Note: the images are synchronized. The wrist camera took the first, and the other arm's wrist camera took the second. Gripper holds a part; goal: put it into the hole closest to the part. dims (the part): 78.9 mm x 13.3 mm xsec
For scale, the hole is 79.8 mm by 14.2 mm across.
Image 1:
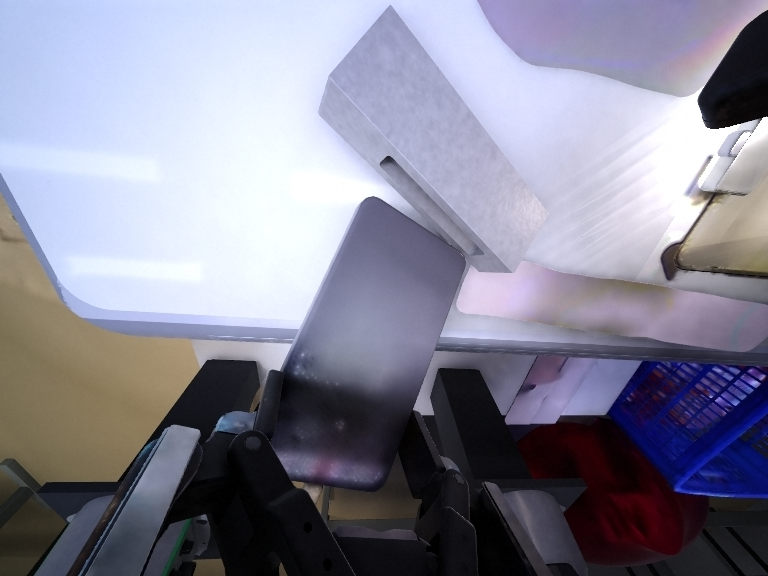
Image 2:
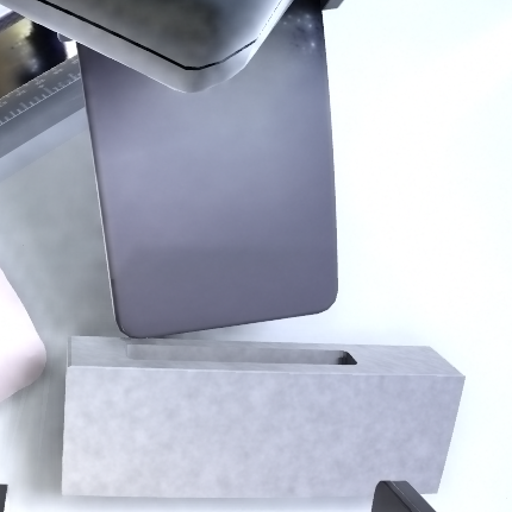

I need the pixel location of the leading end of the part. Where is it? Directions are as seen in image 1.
(418, 228)
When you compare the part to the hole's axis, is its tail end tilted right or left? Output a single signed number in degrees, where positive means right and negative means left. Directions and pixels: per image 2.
-9
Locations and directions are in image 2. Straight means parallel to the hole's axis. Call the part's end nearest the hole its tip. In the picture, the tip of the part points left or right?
right
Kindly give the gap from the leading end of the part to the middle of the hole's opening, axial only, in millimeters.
7
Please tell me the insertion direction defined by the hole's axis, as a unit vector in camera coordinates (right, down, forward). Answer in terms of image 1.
[0.55, -0.82, 0.17]
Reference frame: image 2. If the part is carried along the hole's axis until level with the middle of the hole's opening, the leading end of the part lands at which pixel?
(226, 339)
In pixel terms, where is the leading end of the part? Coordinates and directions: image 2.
(228, 321)
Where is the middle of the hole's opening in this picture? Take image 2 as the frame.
(243, 354)
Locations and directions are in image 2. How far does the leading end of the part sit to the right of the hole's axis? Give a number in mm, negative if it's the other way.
-6
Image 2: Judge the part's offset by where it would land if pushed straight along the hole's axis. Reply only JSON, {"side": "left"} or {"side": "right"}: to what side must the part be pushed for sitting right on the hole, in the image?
{"side": "right"}
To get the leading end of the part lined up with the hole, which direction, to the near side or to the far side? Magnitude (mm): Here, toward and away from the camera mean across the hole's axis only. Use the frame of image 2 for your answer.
14 mm to the near side
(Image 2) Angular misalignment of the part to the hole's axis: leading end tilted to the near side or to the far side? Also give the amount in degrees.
7° to the far side
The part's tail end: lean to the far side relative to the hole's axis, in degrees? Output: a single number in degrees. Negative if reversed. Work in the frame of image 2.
-7
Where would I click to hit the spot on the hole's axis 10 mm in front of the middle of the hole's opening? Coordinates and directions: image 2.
(246, 326)
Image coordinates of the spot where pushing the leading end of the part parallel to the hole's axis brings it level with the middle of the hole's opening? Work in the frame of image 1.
(424, 219)
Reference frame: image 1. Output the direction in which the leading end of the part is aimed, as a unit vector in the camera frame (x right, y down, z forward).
[0.38, -0.91, 0.17]
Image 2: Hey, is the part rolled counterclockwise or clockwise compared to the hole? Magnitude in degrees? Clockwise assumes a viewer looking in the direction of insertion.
1° counterclockwise
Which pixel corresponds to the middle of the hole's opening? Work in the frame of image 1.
(434, 212)
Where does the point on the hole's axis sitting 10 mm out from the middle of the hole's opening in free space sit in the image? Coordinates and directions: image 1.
(425, 225)
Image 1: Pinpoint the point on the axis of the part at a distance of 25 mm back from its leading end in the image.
(403, 264)
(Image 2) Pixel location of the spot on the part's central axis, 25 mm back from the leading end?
(223, 253)
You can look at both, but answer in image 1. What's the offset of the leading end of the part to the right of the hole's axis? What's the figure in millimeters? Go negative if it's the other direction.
-3
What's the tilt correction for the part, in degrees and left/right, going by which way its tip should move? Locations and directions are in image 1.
11° right
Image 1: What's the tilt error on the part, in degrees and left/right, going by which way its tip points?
11° left
